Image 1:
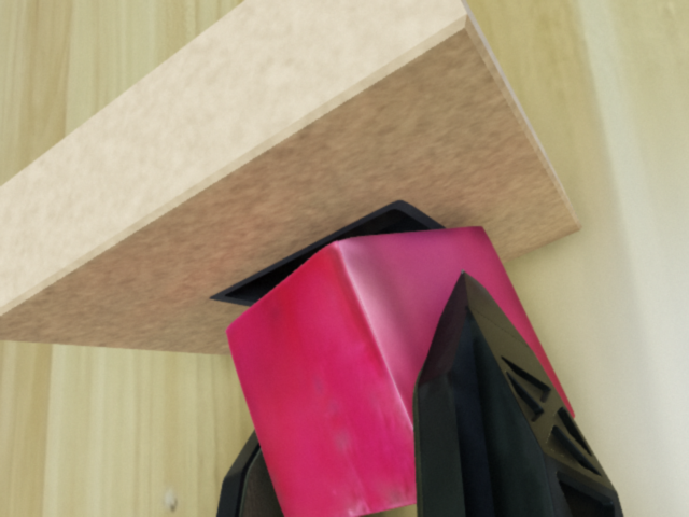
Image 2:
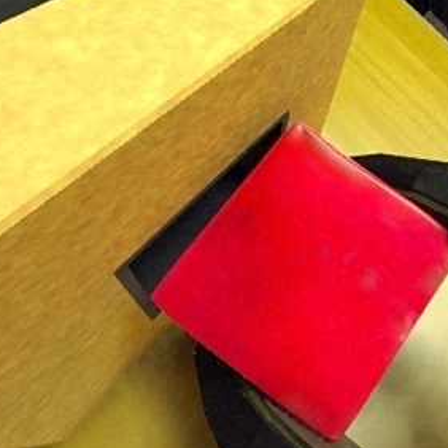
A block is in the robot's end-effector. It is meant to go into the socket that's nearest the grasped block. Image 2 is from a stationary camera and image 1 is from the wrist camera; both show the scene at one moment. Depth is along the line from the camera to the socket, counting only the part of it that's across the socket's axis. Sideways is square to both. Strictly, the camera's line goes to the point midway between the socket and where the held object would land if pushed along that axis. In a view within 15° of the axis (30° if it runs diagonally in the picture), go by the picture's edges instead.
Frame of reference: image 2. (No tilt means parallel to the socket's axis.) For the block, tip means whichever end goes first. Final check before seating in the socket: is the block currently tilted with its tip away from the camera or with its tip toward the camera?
It is tilted with its tip 7° toward the camera.
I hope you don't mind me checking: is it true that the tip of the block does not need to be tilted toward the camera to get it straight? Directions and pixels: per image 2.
Yes
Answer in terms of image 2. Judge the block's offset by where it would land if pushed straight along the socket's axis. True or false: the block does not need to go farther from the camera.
False
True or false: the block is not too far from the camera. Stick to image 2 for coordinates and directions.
True
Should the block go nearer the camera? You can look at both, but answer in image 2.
No
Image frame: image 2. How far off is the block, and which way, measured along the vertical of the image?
6 mm toward the top
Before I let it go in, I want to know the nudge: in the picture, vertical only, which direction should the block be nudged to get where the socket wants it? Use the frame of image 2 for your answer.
Down
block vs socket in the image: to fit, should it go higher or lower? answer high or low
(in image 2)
low
